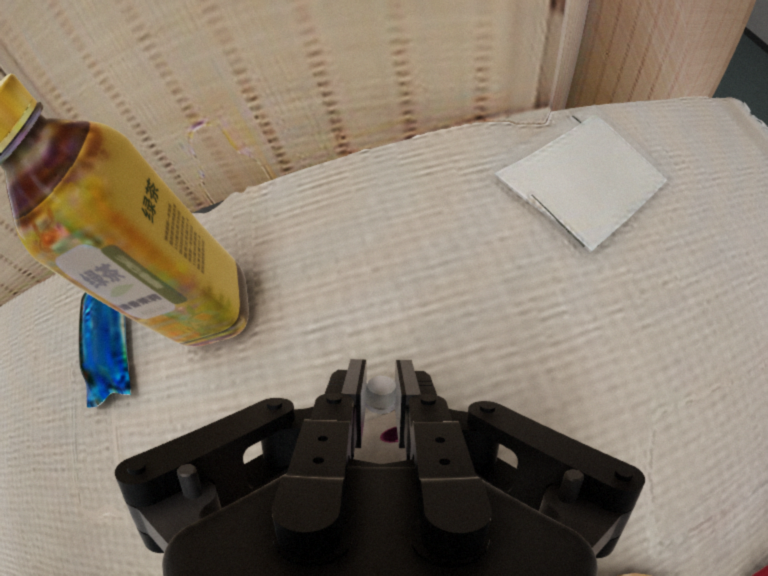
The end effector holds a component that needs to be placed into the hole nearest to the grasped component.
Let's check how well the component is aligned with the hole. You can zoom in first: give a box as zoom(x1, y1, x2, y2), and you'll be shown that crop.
zoom(330, 370, 460, 500)
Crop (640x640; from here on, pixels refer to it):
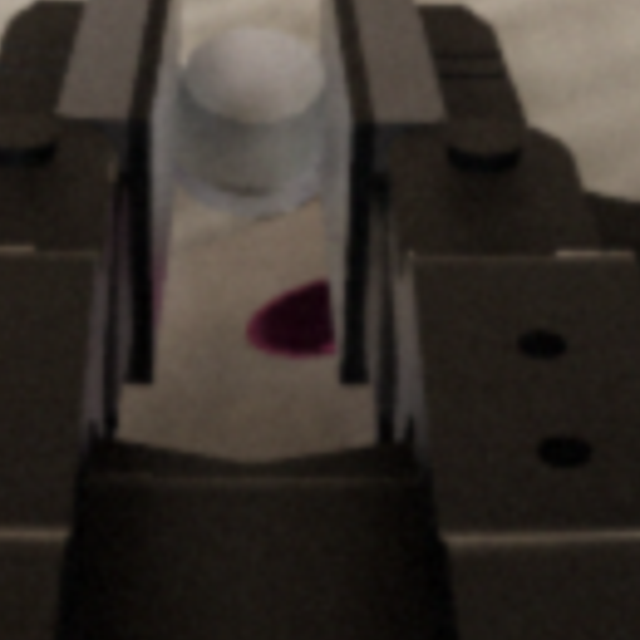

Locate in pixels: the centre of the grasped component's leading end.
(250, 159)

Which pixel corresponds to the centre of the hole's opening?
(336, 313)

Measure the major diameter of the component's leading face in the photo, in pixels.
160

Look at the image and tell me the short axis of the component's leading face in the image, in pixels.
111

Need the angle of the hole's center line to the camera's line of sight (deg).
64

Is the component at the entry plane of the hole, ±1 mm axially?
No

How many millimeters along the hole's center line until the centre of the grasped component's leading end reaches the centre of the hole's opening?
18 mm

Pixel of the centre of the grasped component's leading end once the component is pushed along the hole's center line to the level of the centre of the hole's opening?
(295, 332)

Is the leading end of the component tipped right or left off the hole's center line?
Left

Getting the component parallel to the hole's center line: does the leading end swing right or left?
Right

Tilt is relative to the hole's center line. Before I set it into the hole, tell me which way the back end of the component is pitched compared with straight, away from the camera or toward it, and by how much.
Toward the camera by 27°

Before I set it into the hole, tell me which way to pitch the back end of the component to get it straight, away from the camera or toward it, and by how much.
Away from the camera by 27°

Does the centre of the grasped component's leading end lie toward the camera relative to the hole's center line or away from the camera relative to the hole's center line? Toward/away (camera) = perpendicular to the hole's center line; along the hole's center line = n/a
Toward
